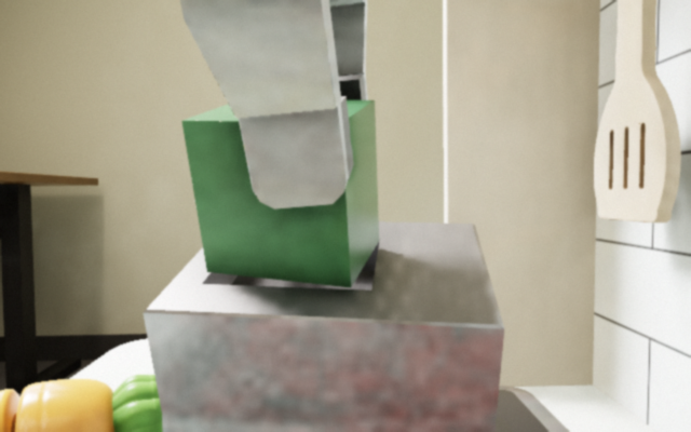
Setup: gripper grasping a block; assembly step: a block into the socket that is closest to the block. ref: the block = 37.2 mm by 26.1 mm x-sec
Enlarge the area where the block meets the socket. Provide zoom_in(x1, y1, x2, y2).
zoom_in(100, 72, 460, 432)
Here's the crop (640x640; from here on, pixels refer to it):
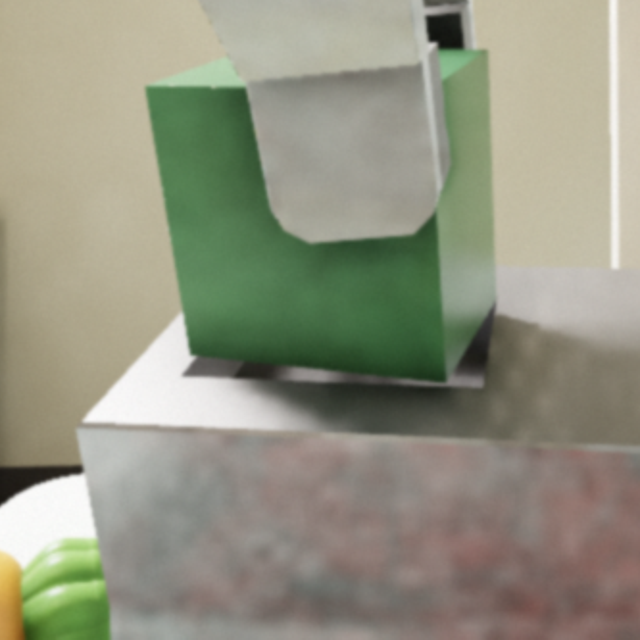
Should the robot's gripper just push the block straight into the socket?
No. Roll the block 10.5° counterclockwise, as seen from its tail end. Then slide it straight in.
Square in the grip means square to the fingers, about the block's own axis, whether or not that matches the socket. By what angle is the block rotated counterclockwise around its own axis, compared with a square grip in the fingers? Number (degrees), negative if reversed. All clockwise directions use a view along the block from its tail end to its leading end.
-10.3
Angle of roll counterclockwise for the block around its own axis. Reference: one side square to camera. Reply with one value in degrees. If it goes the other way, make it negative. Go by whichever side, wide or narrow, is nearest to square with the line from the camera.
-24.8
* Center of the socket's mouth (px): (351, 333)
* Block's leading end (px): (349, 326)
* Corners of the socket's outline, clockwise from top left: (248, 290), (497, 296), (482, 387), (180, 376)
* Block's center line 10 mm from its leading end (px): (343, 262)
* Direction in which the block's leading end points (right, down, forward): [0.05, 0.93, 0.37]
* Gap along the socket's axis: 1.1 mm
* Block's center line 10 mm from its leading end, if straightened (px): (345, 261)
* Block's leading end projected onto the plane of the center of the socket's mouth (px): (350, 332)
